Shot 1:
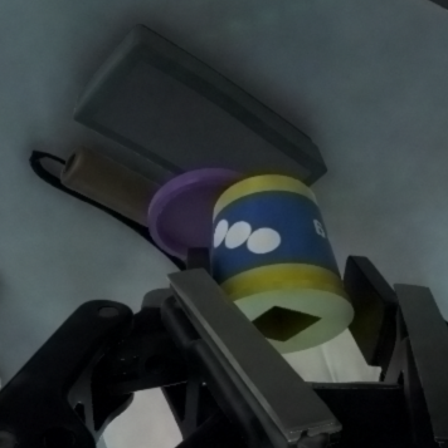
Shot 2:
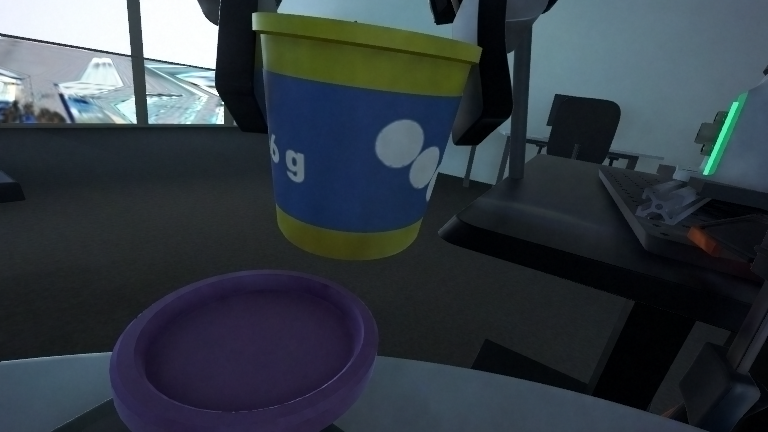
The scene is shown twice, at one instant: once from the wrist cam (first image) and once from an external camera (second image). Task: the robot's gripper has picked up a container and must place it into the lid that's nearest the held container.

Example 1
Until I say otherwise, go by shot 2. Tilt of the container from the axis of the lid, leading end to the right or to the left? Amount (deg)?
2° right
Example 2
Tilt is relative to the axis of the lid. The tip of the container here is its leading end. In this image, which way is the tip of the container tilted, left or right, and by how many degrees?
Right, 2 degrees
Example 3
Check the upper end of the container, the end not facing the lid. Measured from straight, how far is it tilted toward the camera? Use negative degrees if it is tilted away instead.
6°
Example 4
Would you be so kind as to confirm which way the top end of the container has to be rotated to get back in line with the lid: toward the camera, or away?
Away
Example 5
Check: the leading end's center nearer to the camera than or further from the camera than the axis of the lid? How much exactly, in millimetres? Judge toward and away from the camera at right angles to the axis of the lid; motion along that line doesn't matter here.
23.3 mm further
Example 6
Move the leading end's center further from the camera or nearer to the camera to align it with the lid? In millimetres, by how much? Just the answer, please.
23.3 mm nearer
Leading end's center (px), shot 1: [264, 208]
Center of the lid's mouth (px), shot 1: [209, 223]
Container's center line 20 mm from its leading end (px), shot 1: [270, 253]
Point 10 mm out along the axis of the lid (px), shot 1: [211, 241]
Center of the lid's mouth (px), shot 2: [261, 323]
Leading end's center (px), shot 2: [349, 224]
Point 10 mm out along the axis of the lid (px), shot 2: [263, 282]
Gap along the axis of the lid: 15.6 mm
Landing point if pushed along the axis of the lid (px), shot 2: [343, 274]
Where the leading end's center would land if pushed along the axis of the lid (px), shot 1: [258, 180]
